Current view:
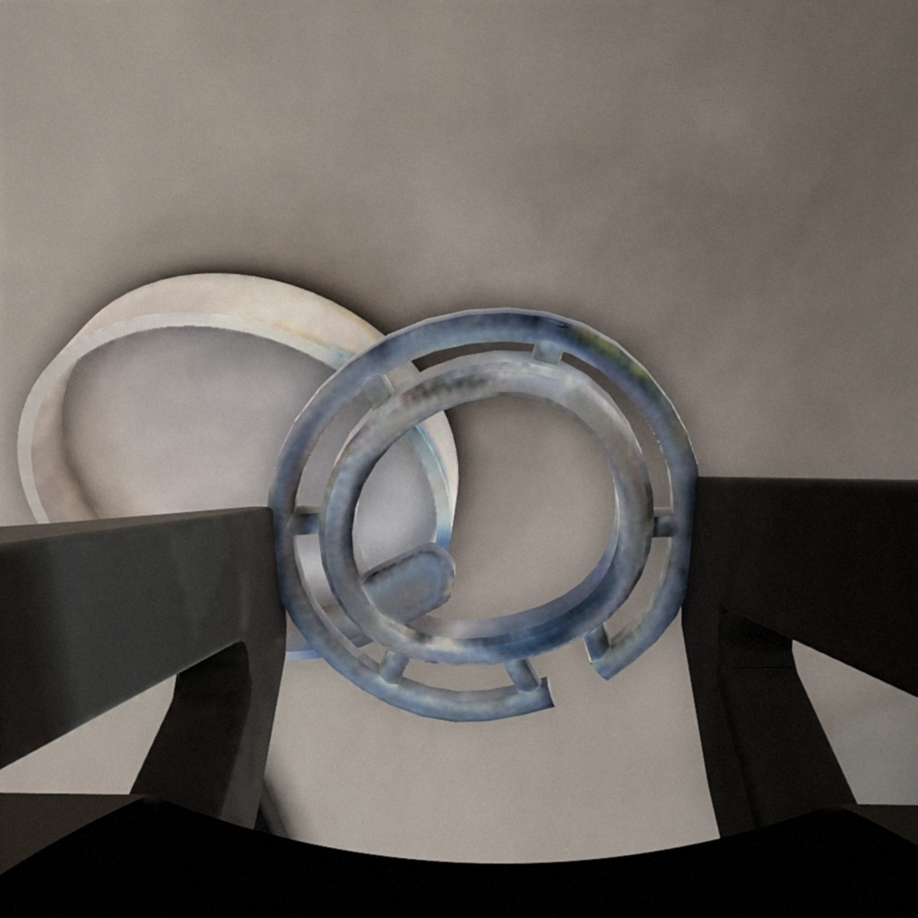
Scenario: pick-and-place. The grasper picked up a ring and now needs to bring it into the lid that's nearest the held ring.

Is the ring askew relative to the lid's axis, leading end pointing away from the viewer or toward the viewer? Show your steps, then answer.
If it were straight, the ring would be seen about 40° from end-on
It's seen about 26° from end-on
Its tail end leans 40 - 26 = 14° toward the viewer, so its leading end points away from the viewer
Answer: Away
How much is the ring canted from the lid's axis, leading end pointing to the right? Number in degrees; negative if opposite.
-1
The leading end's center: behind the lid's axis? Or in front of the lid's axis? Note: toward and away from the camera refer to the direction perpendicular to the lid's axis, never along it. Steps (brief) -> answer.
Leading end at (490,524), lid at (233,506)
Gap along the axis ≈ 13.1 mm
Pushed straight in, it lands at (503,440)
Its miss has a component of 145.8 px toward the viewer
Scale that way ≈ 7.49 px/mm
Offset = 145.8 / 7.49 = 19.5 mm
Answer: In front
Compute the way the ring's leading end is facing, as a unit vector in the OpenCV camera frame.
[0.03, -0.38, 0.92]
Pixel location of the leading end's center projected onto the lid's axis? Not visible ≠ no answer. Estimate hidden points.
(194,589)
